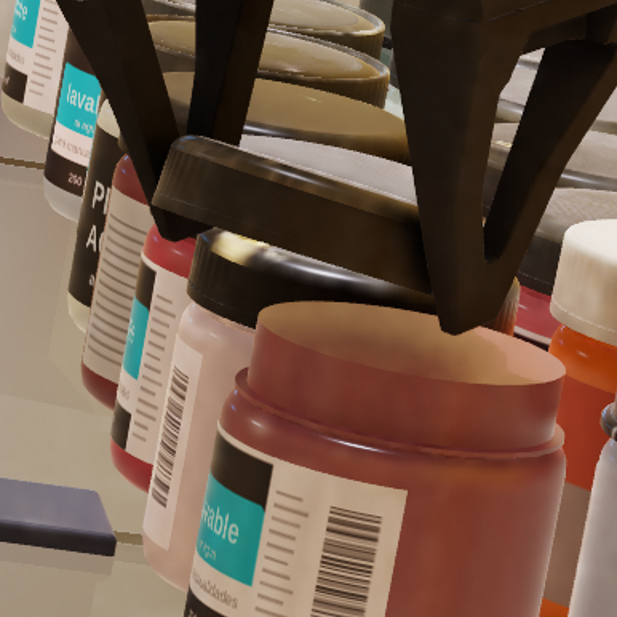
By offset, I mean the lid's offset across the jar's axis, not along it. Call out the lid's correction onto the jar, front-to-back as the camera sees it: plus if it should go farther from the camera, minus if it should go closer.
-4.4 mm

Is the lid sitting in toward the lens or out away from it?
out

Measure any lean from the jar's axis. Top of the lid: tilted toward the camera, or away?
Away

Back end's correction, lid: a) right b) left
b

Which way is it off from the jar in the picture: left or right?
Left
